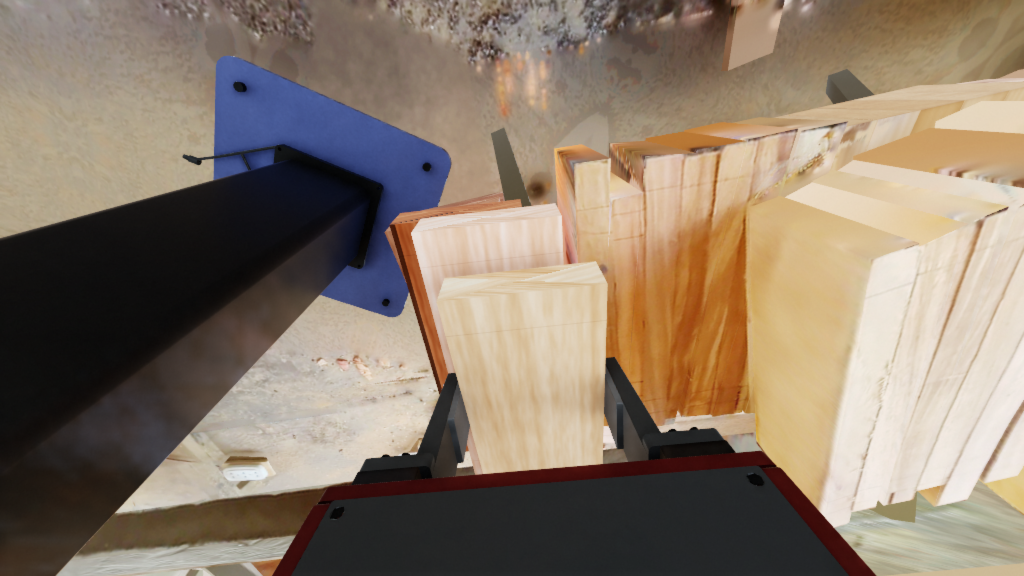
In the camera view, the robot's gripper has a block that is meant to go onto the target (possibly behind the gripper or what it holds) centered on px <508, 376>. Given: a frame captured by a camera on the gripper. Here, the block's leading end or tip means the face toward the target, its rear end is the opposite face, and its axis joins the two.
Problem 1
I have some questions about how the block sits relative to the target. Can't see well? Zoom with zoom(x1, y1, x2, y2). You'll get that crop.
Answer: zoom(320, 26, 870, 576)
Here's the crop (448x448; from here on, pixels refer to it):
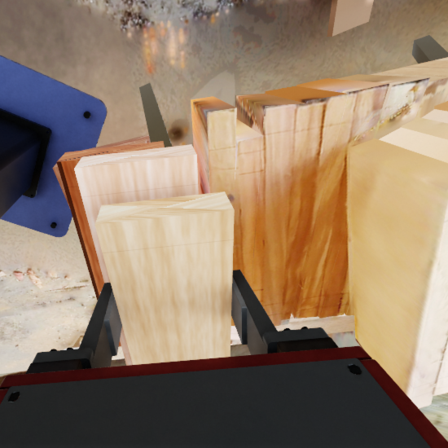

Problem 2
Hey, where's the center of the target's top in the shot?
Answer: (153, 285)

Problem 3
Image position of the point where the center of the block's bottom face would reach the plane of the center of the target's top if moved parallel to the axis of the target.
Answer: (174, 302)

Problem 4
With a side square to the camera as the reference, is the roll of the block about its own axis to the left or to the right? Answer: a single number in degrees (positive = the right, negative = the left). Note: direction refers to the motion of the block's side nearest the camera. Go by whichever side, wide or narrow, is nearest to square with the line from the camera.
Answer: -1.1

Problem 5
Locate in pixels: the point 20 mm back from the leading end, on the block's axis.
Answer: (177, 334)

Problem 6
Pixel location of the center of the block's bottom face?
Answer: (175, 311)

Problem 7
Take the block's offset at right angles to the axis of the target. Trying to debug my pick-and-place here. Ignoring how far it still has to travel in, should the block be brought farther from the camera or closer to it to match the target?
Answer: Closer

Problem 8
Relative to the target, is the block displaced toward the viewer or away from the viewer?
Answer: Away from the viewer

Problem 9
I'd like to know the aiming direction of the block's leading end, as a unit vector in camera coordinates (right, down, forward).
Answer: [-0.01, -0.50, 0.87]

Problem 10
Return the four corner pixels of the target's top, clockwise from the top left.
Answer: (73, 168), (197, 154), (205, 359), (126, 367)

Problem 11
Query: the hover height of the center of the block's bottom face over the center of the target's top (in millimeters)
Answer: 9.2 mm

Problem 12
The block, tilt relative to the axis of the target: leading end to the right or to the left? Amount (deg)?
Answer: right, 0.8°

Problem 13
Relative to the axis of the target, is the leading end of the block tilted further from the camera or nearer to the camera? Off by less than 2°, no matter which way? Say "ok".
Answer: ok

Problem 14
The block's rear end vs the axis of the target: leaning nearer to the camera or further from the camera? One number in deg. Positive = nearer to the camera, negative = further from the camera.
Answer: -1.2

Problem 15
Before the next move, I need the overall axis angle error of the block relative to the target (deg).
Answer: 1.4°
